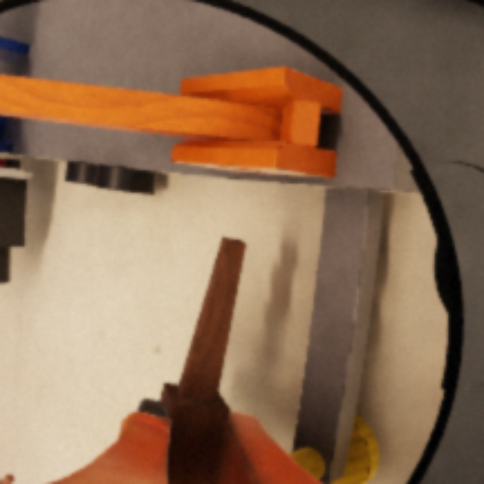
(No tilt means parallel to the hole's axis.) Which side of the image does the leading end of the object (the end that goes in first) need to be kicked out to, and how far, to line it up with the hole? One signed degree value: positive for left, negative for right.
8°
